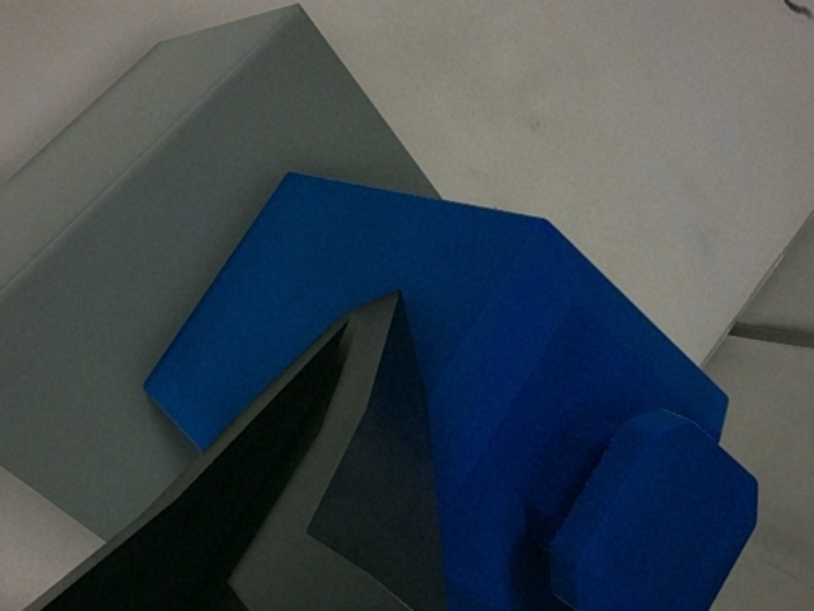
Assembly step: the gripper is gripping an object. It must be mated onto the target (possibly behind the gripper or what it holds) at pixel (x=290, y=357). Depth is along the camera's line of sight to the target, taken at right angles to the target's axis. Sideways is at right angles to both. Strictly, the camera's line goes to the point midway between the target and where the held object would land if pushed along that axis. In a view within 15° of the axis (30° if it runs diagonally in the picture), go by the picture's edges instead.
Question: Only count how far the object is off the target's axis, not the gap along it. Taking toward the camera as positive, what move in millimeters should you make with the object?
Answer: 1 mm
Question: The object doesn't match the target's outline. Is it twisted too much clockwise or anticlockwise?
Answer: anticlockwise
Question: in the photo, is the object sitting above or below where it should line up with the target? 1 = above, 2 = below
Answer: 1
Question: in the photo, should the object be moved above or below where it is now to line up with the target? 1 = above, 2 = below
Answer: 2
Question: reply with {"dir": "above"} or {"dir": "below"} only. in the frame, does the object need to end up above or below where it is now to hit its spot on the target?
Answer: {"dir": "below"}
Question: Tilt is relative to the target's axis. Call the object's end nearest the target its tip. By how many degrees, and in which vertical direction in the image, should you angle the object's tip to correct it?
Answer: 3° down
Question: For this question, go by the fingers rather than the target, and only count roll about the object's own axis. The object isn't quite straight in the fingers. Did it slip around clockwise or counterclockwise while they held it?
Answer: It slipped around counterclockwise, 10 degrees.
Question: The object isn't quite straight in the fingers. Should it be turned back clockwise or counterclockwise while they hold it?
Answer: It should be turned back clockwise, 10 degrees.
